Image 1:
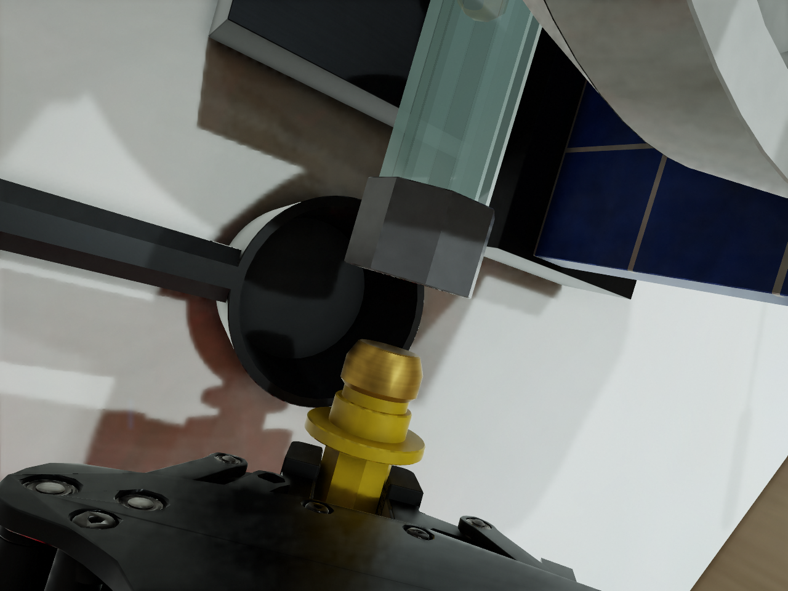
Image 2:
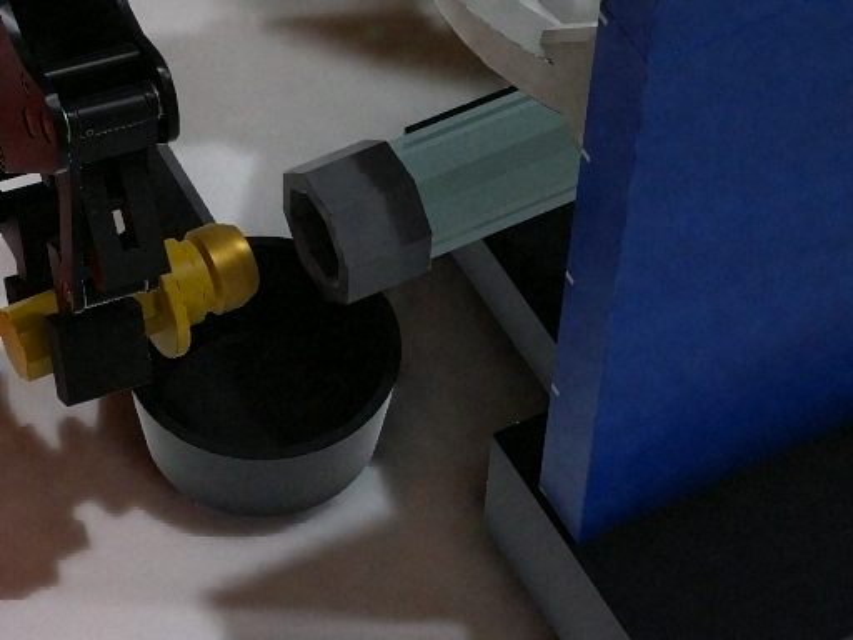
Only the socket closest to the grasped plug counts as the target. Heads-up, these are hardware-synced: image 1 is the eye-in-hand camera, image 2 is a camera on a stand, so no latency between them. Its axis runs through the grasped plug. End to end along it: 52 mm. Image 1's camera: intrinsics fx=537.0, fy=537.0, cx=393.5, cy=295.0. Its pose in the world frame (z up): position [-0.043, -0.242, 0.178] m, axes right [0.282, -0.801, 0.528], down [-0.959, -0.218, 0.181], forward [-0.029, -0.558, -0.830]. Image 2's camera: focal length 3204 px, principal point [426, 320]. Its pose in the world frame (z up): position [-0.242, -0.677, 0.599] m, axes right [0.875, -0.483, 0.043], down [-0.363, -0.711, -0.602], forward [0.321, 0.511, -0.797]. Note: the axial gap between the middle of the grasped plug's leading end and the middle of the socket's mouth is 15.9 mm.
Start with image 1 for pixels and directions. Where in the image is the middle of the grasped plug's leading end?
[389, 347]
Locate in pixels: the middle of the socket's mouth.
[408, 281]
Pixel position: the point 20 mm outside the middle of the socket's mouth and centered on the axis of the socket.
[384, 363]
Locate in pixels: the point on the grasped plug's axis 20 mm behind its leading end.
[365, 431]
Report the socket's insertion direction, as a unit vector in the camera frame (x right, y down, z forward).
[0.28, -0.96, -0.03]
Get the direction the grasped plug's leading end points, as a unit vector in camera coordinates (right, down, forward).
[0.27, -0.96, -0.01]
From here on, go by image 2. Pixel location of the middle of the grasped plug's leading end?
[243, 258]
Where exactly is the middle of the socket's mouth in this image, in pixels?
[314, 238]
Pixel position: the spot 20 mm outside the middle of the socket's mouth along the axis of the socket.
[228, 272]
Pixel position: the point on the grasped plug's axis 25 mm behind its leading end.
[134, 299]
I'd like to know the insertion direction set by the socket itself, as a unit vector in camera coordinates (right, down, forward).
[0.87, -0.36, 0.32]
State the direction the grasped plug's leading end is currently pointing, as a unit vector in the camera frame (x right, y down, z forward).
[0.87, -0.35, 0.34]
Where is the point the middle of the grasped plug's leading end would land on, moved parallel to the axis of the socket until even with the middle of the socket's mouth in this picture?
[312, 230]
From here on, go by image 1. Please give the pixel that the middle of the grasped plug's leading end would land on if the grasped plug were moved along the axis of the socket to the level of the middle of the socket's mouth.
[409, 281]
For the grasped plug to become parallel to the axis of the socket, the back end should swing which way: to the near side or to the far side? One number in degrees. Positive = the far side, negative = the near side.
+1
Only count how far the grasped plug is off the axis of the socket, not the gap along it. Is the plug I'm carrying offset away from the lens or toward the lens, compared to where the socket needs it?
It's offset toward the lens.
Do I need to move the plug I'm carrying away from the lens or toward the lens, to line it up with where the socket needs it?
I need to move it away from the lens.
